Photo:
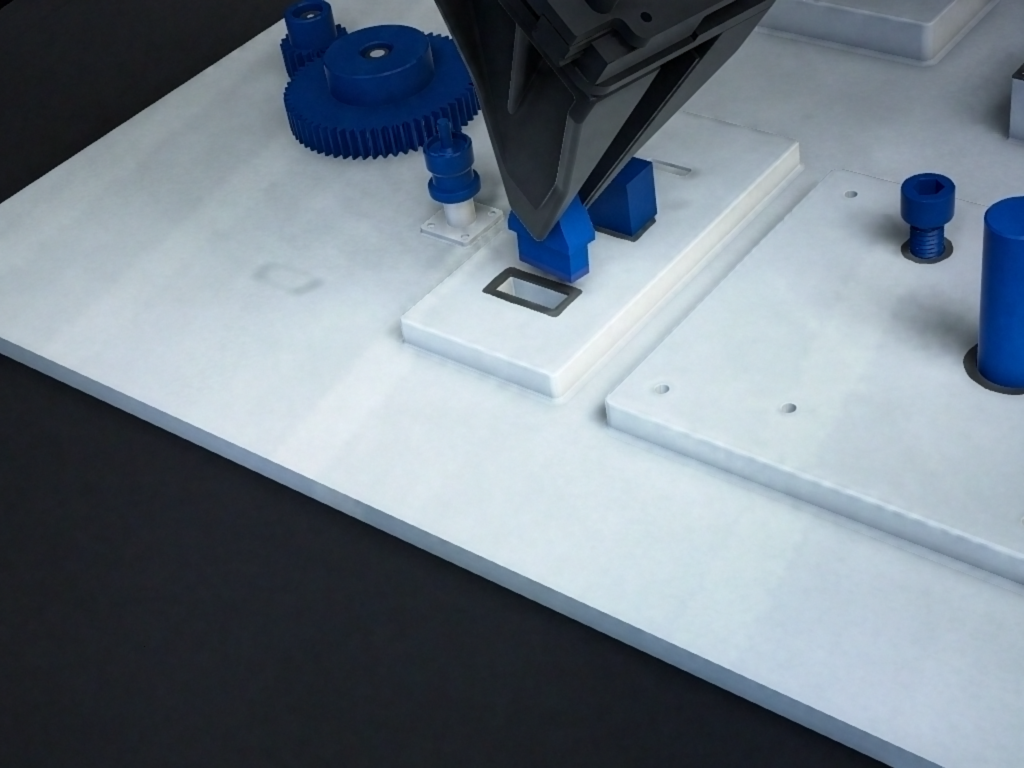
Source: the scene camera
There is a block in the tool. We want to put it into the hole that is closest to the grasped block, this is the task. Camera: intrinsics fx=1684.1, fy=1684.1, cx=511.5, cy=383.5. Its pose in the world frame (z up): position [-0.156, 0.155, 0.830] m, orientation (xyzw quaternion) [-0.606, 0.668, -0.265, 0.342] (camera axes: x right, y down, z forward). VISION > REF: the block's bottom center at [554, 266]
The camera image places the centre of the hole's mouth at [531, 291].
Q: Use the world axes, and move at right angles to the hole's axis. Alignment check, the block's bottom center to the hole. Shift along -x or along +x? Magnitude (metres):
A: -x, 0.0022 m
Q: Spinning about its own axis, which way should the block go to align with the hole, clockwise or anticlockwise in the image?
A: It should go anticlockwise.
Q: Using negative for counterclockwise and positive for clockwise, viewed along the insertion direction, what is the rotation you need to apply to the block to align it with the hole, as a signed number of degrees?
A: -7.1°
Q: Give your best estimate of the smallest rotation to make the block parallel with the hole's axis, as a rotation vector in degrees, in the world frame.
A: [-3, -3, 0]
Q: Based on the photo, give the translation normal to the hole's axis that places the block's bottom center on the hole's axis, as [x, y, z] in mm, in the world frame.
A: [-2.2, 6.6, 0.0]
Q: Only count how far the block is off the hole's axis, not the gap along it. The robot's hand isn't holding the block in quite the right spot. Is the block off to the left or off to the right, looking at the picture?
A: It's off to the right.
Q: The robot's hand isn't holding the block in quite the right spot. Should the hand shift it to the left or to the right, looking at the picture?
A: It should shift it to the left.
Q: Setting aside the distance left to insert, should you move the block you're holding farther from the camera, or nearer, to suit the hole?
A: Nearer
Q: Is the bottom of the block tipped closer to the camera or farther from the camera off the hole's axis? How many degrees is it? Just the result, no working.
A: closer, 3.2°
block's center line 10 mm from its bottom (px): [551, 232]
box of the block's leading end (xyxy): [519, 249, 589, 283]
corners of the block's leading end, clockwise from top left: [519, 260], [537, 249], [589, 272], [571, 283]
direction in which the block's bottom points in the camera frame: [0.09, 0.81, 0.58]
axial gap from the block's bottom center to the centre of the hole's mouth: 0.0053 m
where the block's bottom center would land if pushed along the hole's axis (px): [556, 282]
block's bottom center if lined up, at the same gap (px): [528, 274]
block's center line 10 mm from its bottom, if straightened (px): [549, 233]
